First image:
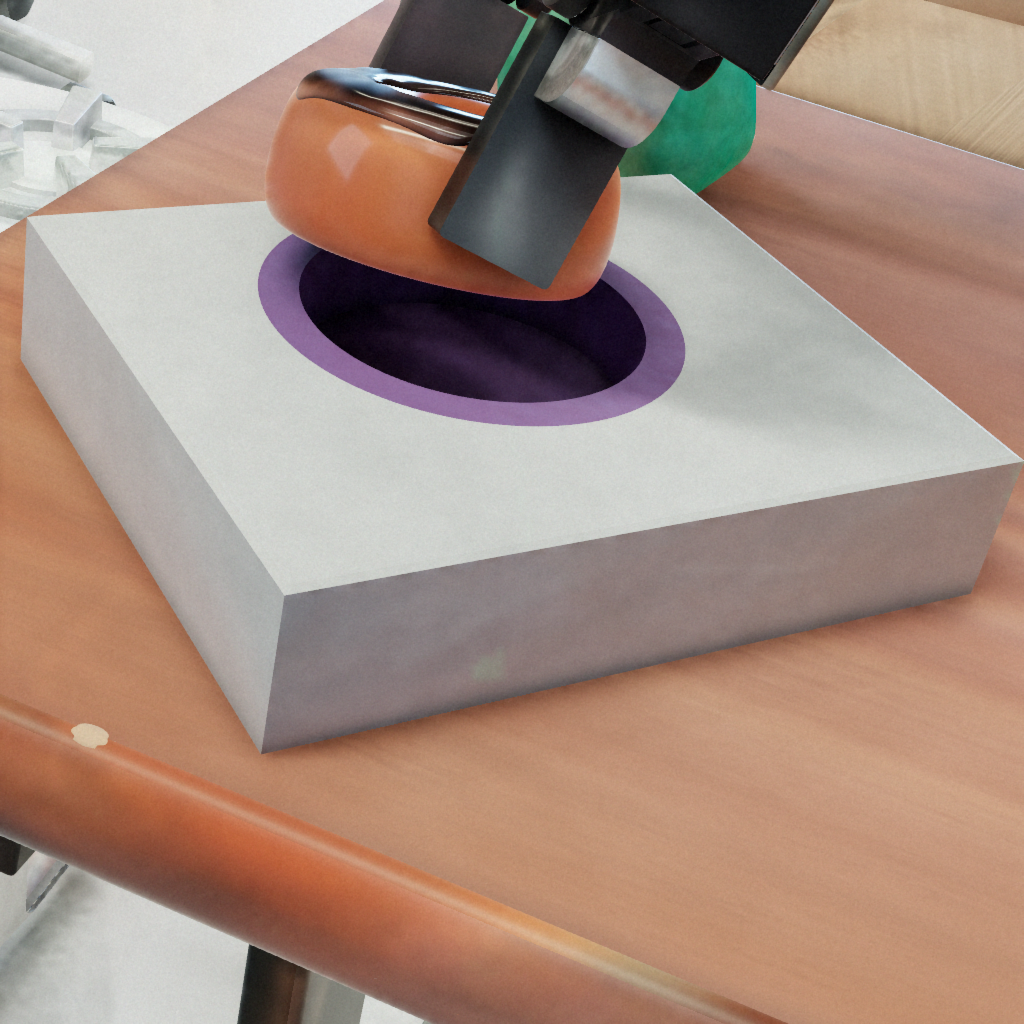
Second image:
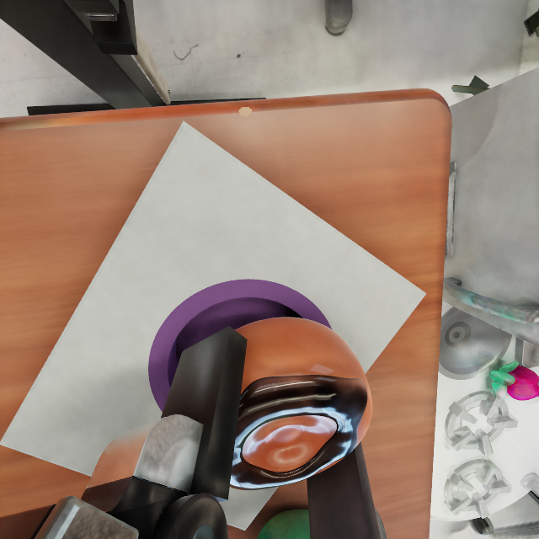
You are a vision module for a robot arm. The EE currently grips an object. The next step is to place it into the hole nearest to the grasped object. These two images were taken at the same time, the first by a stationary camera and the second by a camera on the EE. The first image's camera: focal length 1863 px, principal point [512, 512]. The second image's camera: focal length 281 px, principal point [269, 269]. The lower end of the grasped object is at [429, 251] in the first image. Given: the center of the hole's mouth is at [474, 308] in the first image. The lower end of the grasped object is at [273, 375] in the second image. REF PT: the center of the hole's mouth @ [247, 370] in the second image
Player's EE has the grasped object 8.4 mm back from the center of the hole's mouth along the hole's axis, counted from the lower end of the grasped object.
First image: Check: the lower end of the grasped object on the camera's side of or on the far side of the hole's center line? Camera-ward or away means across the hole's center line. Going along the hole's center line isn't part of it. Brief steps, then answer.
The first image: leading end at [429, 251], hole at [474, 308]
The second image: leading end at [273, 375], hole at [247, 370]
Let g be the gap along the axis, d the offset away from the first image's camera, and s the offset to the right in the first image
s ≈ -9.5 mm
In the first image it looks 8.1 mm out along the axis: 0.89 g + 0.46 d + 0.01 s = 8.1
In the second image it looks 3.1 mm out along the axis: 0.55 g + 0.78 d + 0.29 s = 3.1
Solving: g = 8.4 mm, d = 1.6 mm
Answer: far side
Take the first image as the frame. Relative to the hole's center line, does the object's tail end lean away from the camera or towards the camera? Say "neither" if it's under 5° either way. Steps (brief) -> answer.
If it were straight, the object would be seen about 64° from end-on
It's seen about 79° from end-on
Its tail end leans 79 - 64 = 15° away from the camera, so its leading end points towards the camera
Answer: away
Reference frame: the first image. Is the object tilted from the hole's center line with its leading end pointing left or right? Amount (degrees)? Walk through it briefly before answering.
Leading end at [429, 251]
20 mm back along its center line: [456, 138]
If it were straight, that would be at [448, 145]
The difference has a component of 6.7 px right
At about 5.92 px/mm, that's 6.7 / 5.92 = 1.1 mm
Its tail end leans asin(1.1 / 20) = 3° that way, so its leading end points left
Answer: 3° left
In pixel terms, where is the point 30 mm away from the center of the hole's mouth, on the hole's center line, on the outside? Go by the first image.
[505, 151]
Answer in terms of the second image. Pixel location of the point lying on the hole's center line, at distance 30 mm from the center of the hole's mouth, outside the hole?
[252, 428]
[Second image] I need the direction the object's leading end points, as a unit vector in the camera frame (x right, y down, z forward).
[-0.17, -0.49, 0.86]
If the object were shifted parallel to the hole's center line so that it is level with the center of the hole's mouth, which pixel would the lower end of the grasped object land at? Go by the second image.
[270, 363]
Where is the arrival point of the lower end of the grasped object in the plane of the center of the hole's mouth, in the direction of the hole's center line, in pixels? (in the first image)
[421, 294]
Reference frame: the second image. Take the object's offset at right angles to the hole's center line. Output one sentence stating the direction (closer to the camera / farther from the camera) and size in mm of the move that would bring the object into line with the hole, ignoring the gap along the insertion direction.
Move it 1.2 mm farther from the camera.
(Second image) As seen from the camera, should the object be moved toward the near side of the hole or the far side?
far
